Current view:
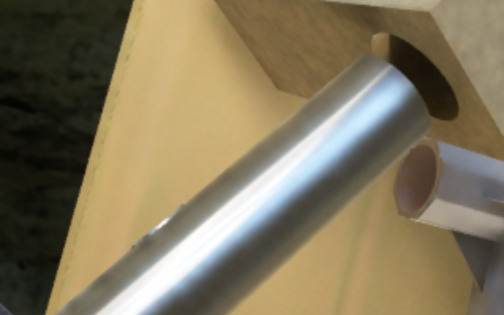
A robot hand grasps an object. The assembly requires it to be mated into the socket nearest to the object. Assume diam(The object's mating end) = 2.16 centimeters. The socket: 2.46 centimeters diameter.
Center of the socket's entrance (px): (414, 77)
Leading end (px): (392, 95)
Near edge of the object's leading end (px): (410, 79)
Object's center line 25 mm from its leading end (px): (308, 169)
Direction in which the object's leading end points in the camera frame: [0.73, -0.60, 0.32]
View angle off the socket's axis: 68 degrees
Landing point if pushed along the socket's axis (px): (412, 76)
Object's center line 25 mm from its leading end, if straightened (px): (309, 174)
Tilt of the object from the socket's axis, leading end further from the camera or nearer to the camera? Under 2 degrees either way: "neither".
Further
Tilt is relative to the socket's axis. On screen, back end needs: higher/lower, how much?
Lower, 2°
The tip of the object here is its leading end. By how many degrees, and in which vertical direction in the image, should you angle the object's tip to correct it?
2° up
